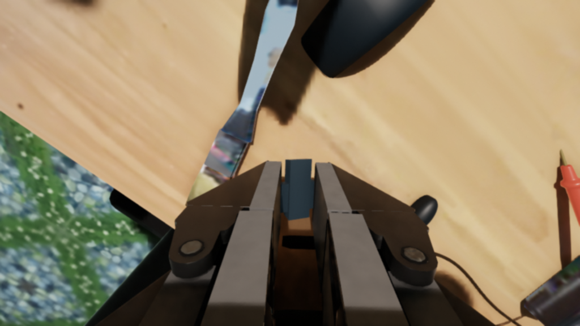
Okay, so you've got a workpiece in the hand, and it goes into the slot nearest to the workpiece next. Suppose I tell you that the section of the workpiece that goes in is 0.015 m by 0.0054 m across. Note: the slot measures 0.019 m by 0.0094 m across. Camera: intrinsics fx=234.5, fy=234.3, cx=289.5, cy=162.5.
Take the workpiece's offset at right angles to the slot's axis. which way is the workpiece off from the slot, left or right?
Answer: left

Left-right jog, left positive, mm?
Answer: -4 mm

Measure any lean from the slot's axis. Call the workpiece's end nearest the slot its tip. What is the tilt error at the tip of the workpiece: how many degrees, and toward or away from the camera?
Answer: 7° toward the camera

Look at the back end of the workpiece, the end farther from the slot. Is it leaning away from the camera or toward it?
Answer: Away

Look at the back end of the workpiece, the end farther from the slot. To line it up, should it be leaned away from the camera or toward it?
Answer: Toward it

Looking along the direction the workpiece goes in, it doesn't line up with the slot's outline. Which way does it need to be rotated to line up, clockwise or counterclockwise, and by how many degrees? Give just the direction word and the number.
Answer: clockwise 25

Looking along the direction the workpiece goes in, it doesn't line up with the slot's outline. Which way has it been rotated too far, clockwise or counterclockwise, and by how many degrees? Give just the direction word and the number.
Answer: counterclockwise 25

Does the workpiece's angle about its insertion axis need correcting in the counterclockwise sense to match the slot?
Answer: No.

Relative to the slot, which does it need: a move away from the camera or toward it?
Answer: away

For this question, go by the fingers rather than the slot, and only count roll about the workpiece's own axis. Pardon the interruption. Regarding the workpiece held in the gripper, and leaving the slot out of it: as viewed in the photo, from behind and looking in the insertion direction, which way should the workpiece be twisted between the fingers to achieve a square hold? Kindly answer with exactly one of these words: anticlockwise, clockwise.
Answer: clockwise

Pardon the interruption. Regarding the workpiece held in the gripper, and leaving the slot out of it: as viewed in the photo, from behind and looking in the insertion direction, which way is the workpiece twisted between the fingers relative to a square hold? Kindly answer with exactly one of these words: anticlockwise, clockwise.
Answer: anticlockwise

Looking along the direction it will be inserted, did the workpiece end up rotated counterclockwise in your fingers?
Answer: Yes
